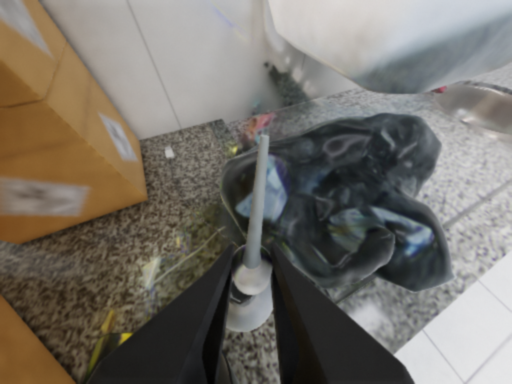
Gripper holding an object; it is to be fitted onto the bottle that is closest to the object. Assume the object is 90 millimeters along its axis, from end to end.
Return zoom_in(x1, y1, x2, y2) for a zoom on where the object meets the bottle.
zoom_in(180, 190, 310, 320)
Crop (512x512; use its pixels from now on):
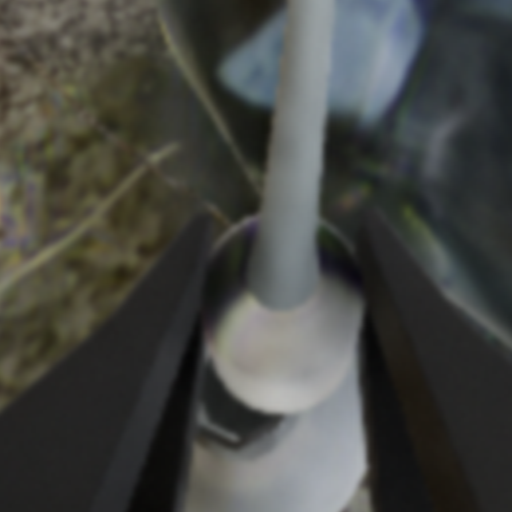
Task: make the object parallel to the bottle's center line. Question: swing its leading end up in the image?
yes
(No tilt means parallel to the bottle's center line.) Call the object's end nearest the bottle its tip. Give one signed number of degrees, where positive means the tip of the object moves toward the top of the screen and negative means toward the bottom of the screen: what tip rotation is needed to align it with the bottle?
11
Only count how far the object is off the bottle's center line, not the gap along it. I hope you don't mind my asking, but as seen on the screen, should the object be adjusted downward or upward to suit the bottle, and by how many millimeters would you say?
Downward, 7 mm
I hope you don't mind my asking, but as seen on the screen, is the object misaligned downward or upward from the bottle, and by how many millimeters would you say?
Upward, 7 mm
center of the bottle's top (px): [236, 380]
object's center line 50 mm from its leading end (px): [283, 180]
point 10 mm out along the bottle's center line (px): [232, 376]
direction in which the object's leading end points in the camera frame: [-0.02, 0.70, 0.72]
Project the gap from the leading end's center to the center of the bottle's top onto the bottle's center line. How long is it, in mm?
Unclear from nearly end-on: roughly 0 to 7 mm. A side view would help.
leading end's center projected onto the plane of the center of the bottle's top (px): [282, 332]
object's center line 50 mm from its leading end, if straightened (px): [278, 268]
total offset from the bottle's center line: 11 mm
